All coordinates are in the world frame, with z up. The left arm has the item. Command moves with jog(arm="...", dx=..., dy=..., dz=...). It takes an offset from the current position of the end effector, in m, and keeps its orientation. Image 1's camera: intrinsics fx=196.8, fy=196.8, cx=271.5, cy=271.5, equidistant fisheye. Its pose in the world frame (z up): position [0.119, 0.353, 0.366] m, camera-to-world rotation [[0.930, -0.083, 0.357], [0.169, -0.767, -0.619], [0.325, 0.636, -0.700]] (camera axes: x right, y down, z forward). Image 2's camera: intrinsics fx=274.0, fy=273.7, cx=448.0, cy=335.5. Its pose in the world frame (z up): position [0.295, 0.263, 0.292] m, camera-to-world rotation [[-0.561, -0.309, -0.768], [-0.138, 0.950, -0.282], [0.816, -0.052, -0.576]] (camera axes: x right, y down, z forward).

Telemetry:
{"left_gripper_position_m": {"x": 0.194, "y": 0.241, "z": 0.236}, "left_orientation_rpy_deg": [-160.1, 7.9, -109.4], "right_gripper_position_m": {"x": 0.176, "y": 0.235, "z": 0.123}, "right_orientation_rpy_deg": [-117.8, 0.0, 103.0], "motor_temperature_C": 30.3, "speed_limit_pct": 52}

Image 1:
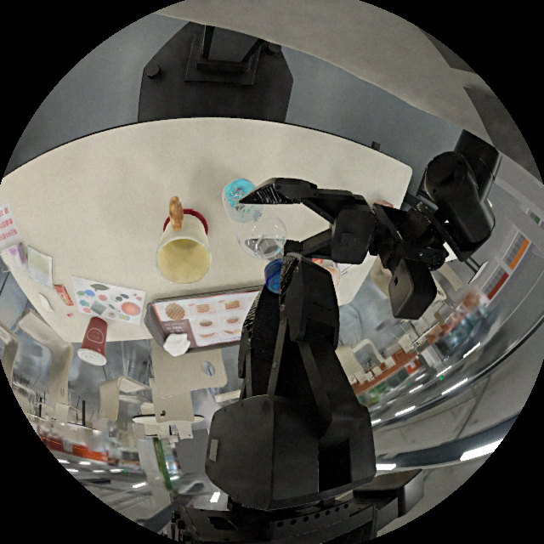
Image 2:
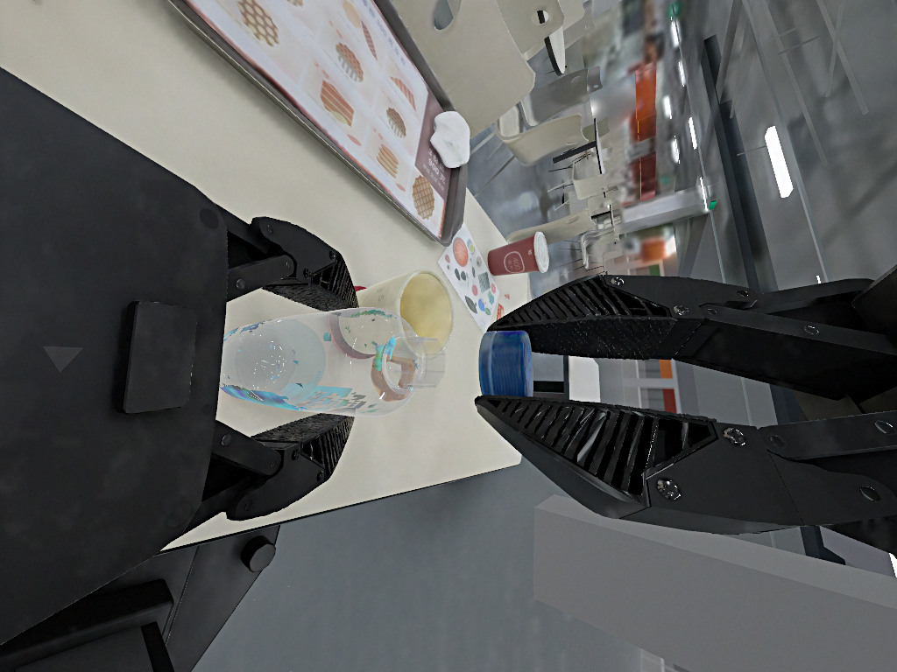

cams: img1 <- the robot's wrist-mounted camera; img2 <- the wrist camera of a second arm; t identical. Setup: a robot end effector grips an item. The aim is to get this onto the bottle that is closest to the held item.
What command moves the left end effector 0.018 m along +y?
jog(arm="left", dx=0.000, dy=0.018, dz=0.000)
